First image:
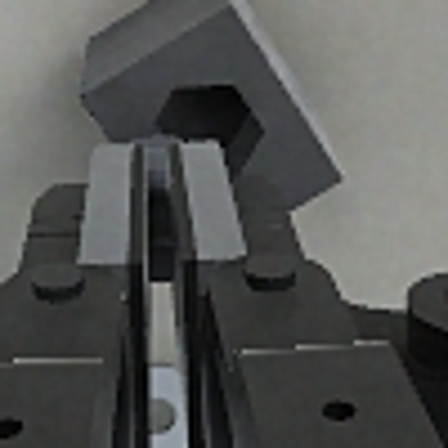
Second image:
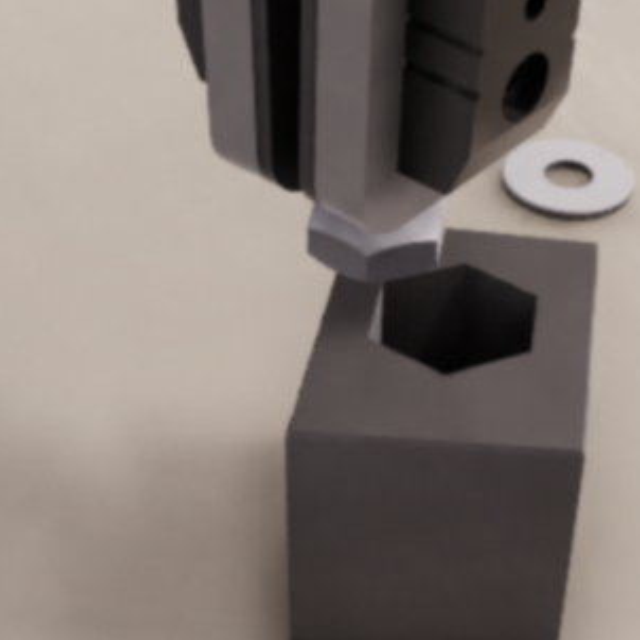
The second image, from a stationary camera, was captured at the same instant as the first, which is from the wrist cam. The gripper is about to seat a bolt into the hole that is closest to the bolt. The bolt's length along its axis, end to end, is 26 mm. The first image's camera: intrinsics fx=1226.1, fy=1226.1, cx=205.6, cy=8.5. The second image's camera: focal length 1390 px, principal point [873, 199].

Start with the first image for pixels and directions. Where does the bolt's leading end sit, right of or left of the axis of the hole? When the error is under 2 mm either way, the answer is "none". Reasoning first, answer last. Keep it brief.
Leading end at [156, 175], hole at [205, 135]
Gap along the axis ≈ 7.5 mm
Pushed straight in, it lands at [156, 156]
Its miss has a component of 50.2 px left
Scale that way ≈ 6.85 px/mm
Offset = 50.2 / 6.85 = 7.3 mm
So: Left
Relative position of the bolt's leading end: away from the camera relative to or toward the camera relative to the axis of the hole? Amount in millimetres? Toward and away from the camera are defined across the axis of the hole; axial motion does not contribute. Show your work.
The first image: leading end at [156, 175], hole at [205, 135]
The second image: leading end at [378, 242], hole at [455, 316]
Let g be the gap along the axis, d the offset away from the first image's camera, and s the offset to the right in the first image
s ≈ -7.3 mm
In the first image it looks 4.7 mm out along the axis: 0.35 g + 0.94 d + 0.06 s = 4.7
In the second image it looks 6.8 mm out along the axis: 0.76 g - 0.55 d - 0.35 s = 6.8
Solving: g = 7.5 mm, d = 2.7 mm
So: 2.7 mm away
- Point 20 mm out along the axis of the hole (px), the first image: [212, 188]
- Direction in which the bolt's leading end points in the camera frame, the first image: [-0.06, -0.26, 0.96]
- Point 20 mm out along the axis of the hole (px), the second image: [466, 150]
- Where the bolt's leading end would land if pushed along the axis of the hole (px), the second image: [376, 302]
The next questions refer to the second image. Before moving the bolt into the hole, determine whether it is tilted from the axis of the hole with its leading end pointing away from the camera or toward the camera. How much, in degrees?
1° away
